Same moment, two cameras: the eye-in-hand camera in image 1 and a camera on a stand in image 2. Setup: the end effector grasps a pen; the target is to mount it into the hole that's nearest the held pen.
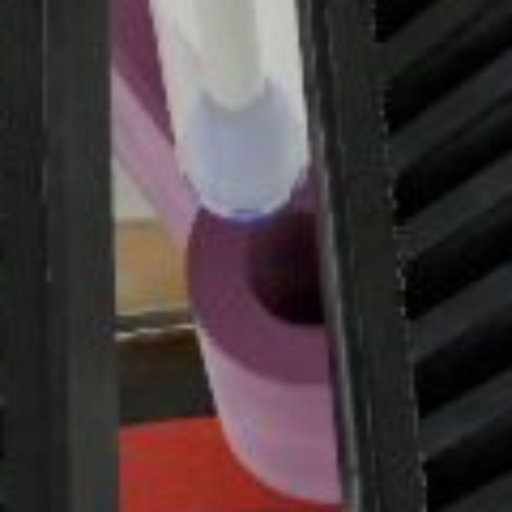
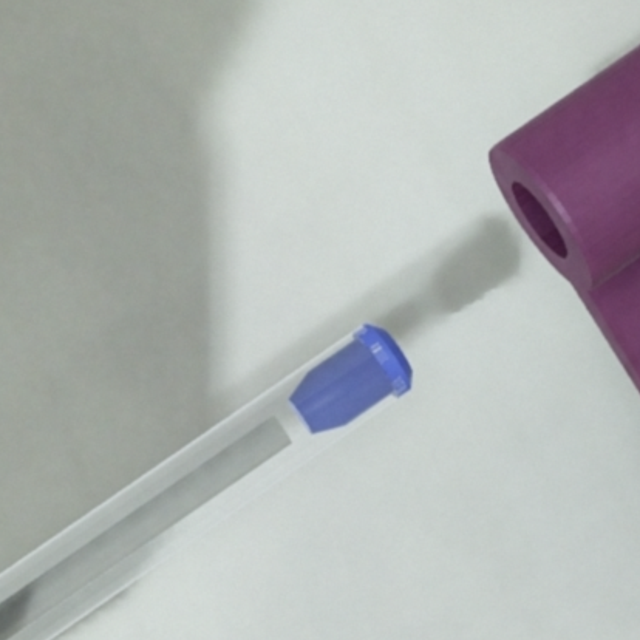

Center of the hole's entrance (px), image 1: (312, 259)
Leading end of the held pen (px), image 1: (245, 165)
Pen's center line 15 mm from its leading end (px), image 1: (233, 68)
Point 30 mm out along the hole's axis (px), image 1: (288, 92)
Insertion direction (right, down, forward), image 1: [0.01, 0.46, 0.89]
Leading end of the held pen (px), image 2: (396, 350)
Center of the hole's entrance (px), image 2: (539, 219)
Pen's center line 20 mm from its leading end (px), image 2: (220, 472)
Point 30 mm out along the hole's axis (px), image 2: (281, 399)
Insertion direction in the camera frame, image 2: [0.81, -0.56, 0.15]
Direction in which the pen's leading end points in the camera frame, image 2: [0.82, -0.56, 0.12]
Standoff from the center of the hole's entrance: 18.7 mm
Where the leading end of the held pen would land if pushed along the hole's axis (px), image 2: (557, 237)
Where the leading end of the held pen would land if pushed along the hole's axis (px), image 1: (263, 263)
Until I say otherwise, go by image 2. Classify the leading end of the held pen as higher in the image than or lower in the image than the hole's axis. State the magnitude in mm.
2.4 mm lower
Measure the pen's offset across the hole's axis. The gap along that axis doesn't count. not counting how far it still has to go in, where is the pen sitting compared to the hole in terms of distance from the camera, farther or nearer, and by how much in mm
nearer, 2.0 mm
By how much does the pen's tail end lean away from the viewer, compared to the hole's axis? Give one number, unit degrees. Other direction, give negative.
1
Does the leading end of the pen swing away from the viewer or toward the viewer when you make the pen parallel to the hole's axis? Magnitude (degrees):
1° away
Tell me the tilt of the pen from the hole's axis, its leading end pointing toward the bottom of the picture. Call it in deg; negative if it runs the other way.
0
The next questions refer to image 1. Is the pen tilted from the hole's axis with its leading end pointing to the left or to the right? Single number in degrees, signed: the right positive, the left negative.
-1
